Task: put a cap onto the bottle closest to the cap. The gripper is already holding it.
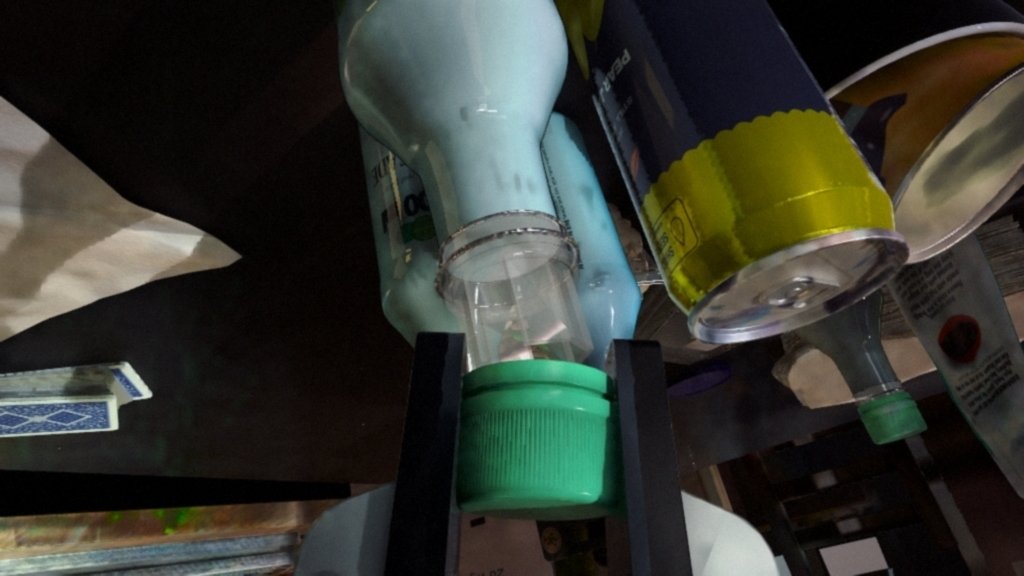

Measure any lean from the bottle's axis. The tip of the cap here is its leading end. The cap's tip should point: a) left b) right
a
